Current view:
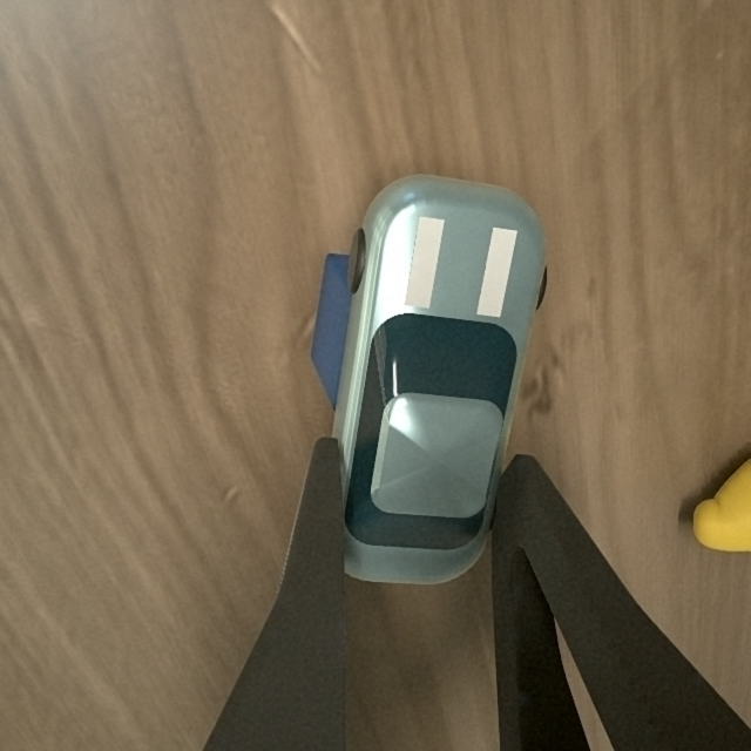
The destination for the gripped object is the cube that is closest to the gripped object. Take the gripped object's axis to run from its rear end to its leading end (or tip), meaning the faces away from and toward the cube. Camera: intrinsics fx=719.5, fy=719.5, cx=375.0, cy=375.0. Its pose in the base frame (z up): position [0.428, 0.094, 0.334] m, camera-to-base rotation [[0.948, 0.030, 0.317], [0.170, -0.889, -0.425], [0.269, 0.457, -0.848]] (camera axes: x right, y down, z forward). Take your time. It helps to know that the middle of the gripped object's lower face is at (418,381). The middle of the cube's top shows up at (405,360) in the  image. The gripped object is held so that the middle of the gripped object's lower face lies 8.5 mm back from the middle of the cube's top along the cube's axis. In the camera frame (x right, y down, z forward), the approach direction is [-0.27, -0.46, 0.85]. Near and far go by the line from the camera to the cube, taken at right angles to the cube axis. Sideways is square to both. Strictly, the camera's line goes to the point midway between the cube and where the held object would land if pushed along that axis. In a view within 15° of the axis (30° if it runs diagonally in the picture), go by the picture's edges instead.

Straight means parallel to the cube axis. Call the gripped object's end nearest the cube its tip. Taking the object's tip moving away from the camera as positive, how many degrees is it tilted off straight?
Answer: 14°
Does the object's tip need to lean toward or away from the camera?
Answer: It needs to lean toward the camera.
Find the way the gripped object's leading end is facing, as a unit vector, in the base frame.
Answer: [0.15, -0.18, -0.97]
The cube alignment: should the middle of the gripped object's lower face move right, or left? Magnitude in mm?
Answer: 0 mm
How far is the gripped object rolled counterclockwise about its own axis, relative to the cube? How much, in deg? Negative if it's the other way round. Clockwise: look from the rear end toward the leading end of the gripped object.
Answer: -1
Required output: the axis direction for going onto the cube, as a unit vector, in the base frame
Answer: [0.00, 0.00, -1.00]
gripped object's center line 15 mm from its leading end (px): (437,407)
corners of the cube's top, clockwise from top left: (352,293), (480,302), (452,418), (331,416)
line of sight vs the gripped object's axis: 21 degrees
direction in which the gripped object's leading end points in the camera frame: [-0.15, -0.28, 0.95]
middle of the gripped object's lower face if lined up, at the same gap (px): (419,380)
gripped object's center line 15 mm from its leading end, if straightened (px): (447,422)
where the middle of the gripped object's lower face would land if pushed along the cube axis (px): (405,361)
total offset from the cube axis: 0 mm
